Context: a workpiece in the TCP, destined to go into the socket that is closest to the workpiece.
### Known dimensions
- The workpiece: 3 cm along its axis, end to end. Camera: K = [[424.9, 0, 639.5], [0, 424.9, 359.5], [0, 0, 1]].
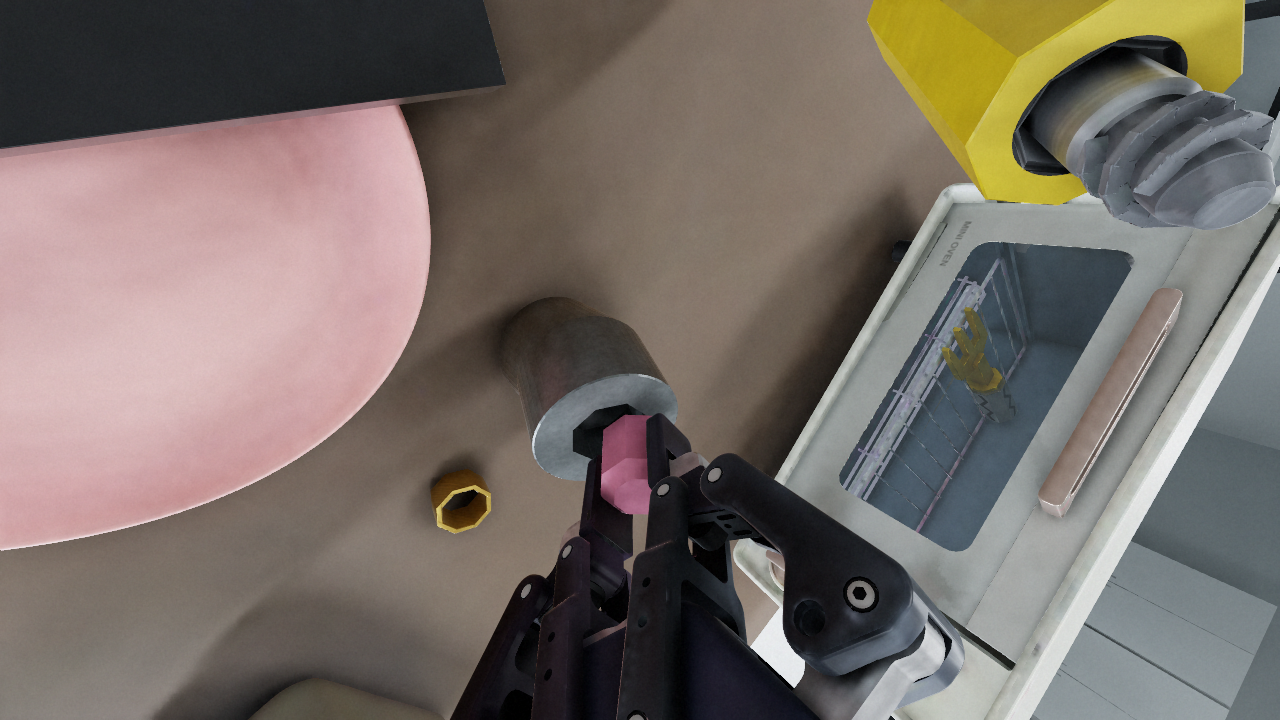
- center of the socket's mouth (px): (609, 432)
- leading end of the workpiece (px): (636, 441)
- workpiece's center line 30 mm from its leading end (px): (639, 497)
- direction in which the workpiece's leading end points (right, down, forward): [-0.05, -0.51, 0.86]
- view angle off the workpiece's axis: 42 deg
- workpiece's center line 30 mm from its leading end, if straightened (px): (664, 501)
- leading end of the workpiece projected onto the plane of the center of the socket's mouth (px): (630, 428)
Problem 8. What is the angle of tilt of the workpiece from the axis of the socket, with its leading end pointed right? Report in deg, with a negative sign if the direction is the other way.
+15
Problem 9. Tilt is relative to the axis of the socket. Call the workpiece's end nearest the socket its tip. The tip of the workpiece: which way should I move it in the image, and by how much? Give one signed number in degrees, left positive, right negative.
15°
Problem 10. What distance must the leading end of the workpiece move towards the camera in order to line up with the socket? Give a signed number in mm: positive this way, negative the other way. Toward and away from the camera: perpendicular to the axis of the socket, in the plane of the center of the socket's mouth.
+3
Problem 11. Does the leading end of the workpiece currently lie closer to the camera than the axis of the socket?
no
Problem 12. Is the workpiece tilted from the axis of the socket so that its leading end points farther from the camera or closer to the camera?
farther
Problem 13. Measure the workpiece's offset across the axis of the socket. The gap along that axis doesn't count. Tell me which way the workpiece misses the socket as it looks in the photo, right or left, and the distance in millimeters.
Right, 9 millimeters
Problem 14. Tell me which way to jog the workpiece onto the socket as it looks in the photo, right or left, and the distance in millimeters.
Left, 9 millimeters
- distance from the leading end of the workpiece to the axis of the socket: 9 mm
